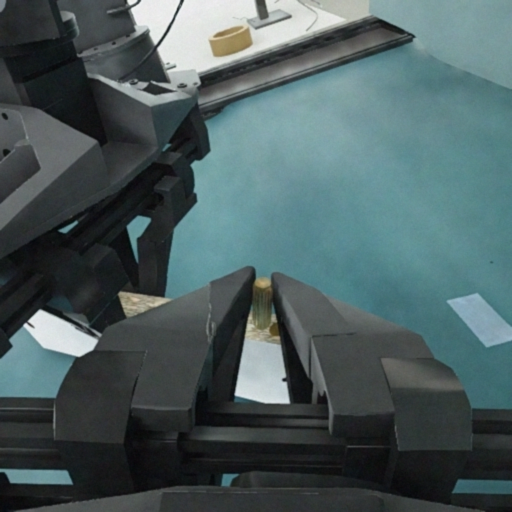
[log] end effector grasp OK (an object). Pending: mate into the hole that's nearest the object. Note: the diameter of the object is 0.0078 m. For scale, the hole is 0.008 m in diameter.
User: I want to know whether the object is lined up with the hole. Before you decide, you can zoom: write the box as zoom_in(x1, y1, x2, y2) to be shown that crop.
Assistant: zoom_in(210, 260, 330, 380)
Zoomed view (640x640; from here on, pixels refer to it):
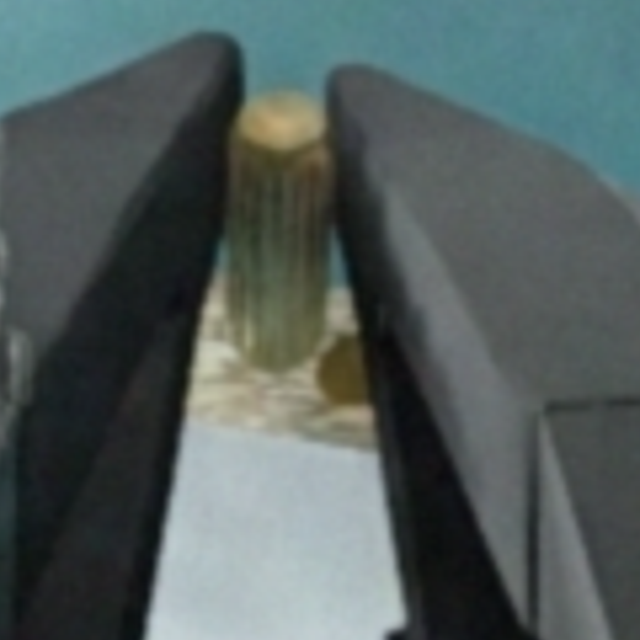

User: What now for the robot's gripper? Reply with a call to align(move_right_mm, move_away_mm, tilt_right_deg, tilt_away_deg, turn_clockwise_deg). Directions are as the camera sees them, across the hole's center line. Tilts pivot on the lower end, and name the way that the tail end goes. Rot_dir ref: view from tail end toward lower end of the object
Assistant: align(6.0, 0.5, -15, 6, 0)
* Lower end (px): [274, 347]
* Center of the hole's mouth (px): [364, 368]
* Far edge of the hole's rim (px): [350, 333]
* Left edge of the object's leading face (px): [229, 355]
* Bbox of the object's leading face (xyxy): [228, 312, 320, 383]
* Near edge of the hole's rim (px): [378, 405]
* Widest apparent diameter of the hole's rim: 102 px
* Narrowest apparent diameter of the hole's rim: 75 px
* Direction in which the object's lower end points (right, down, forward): [-0.02, 0.76, 0.65]
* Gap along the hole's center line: 0.0063 m
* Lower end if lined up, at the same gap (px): [345, 316]
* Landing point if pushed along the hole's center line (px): [294, 398]
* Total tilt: 15.9°
